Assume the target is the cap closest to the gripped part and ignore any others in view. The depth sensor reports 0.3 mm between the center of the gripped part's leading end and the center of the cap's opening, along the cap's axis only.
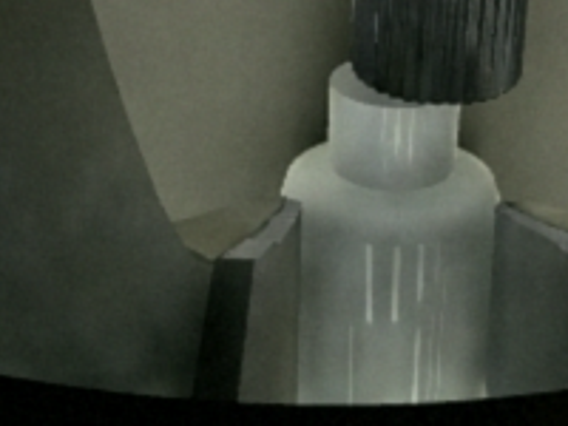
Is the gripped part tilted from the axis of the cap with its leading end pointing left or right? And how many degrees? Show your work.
Leading end at [395, 80]
30 mm back along its center line: [383, 352]
If it were straight, that would be at [383, 346]
The difference has a component of 0.8 px right
At about 9.8 px/mm, that's 0.8 / 9.8 = 0.1 mm
Its tail end leans asin(0.1 / 30) = 0° that way
So: 0°

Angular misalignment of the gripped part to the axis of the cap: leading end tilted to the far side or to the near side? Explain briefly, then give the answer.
Leading end at [395, 80]
30 mm back along its center line: [383, 352]
If it were straight, that would be at [383, 346]
The difference has a component of 5.8 px to the near side
At about 5.98 px/mm, that's 5.8 / 5.98 = 1.0 mm
Its tail end leans asin(1.0 / 30) = 2° that way, so its leading end points to the far side
So: far side

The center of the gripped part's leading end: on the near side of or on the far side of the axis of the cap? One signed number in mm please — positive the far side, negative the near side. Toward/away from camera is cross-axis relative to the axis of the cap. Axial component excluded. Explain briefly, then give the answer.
Leading end at [395, 80], cap at [436, 71]
Gap along the axis ≈ 0.3 mm
Pushed straight in, it lands at [395, 78]
Its miss has a component of 8.6 px to the near side
Scale that way ≈ 4.65 px/mm
Offset = 8.6 / 4.65 = 1.8 mm
So: -1.8
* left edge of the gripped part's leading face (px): [330, 77]
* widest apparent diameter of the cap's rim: 140 px
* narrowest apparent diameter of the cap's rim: 59 px
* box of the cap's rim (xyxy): [366, 43, 505, 102]
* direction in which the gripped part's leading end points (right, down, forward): [0.04, -0.88, -0.47]
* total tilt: 2°
